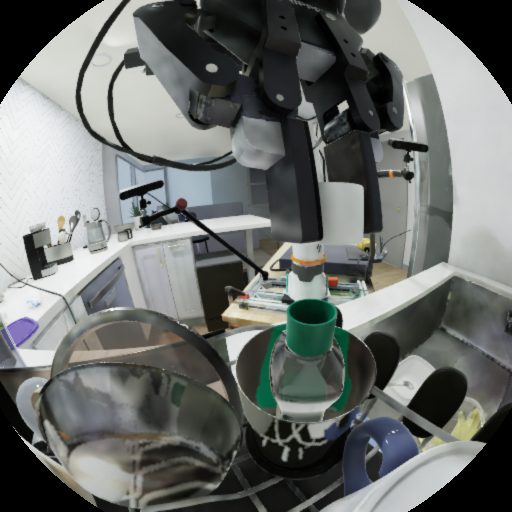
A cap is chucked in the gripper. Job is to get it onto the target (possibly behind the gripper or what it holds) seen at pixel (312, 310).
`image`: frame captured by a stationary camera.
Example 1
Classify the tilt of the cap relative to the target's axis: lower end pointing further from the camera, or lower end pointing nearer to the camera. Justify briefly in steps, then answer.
If it were straight, the cap would be seen about 78° from end-on
It's seen about 80° from end-on
Its rear end leans 80 - 78 = 2° further from the camera, so its lower end points nearer to the camera
So: Nearer
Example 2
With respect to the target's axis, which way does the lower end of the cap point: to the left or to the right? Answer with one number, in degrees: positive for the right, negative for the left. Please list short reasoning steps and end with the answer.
Lower end at (329, 238)
10 mm back along its center line: (329, 209)
If it were straight, that would be at (329, 209)
The difference has a component of 0.2 px to the right
At about 2.94 px/mm, that's 0.2 / 2.94 = 0.1 mm
Its rear end leans asin(0.1 / 10) = 1° that way, so its lower end points to the left
So: -1
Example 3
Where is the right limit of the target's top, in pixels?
(337, 311)
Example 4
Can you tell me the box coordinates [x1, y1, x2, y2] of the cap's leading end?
[295, 233, 362, 245]
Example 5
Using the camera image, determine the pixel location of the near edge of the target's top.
(309, 325)
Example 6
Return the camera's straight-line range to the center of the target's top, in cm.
8.3 cm
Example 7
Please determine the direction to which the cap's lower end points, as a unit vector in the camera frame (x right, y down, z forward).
[0.04, 0.97, 0.25]
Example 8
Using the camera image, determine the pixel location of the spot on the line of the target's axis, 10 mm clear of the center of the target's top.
(313, 287)
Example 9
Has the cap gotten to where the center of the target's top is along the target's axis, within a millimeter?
No
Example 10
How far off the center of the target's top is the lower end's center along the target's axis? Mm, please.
28.8 mm
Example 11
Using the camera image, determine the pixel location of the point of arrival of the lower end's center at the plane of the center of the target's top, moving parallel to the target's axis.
(324, 311)
